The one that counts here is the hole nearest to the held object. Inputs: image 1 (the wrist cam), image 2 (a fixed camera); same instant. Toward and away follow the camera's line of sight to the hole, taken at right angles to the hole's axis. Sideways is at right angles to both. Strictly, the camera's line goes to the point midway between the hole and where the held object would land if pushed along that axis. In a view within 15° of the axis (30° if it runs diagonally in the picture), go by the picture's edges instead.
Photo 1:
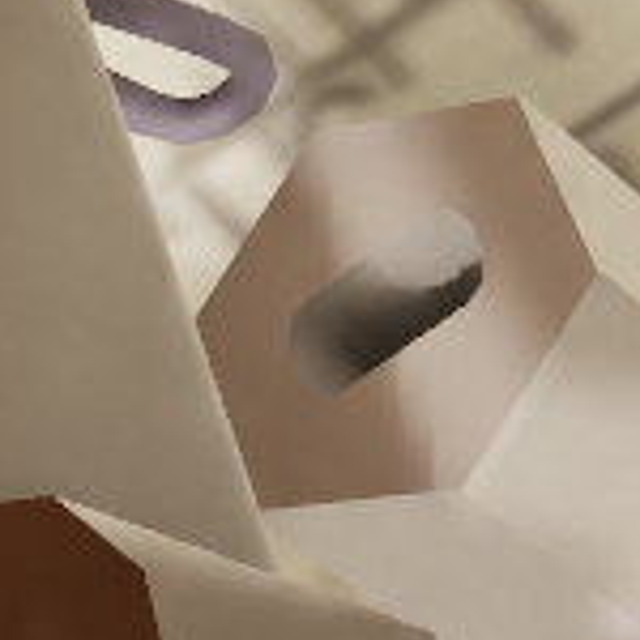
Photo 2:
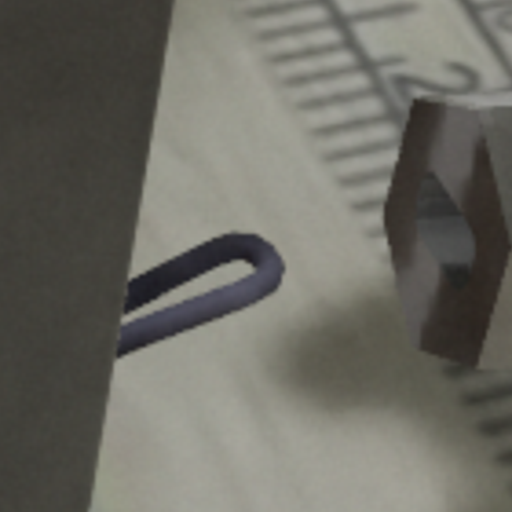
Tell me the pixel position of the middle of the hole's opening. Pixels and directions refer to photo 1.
[385, 302]

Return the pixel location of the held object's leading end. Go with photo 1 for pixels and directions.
[261, 105]

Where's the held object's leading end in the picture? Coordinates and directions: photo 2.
[275, 250]

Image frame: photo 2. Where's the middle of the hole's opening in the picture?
[444, 231]

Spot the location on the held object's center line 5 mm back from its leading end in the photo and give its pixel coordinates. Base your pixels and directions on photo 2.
[198, 285]

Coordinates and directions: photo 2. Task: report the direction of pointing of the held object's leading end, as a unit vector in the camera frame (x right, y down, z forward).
[0.65, -0.31, 0.69]

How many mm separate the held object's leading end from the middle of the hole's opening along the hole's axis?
8.5 mm

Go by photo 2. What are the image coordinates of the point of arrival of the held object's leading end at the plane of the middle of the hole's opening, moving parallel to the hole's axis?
[423, 241]

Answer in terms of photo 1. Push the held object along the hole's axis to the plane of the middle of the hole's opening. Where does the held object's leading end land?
[410, 225]

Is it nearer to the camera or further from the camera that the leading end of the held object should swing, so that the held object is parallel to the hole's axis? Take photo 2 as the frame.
nearer

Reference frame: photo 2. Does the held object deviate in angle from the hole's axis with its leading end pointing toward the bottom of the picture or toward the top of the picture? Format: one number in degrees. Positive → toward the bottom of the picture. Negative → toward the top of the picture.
-18

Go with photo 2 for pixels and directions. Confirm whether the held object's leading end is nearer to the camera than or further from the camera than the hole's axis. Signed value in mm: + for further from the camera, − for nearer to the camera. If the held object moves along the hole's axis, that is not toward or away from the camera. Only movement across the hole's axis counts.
2.7

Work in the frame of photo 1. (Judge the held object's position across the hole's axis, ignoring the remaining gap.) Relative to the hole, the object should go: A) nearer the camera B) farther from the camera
A

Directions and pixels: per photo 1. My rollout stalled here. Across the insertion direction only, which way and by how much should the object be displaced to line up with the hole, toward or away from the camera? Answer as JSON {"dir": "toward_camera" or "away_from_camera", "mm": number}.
{"dir": "toward_camera", "mm": 1.2}
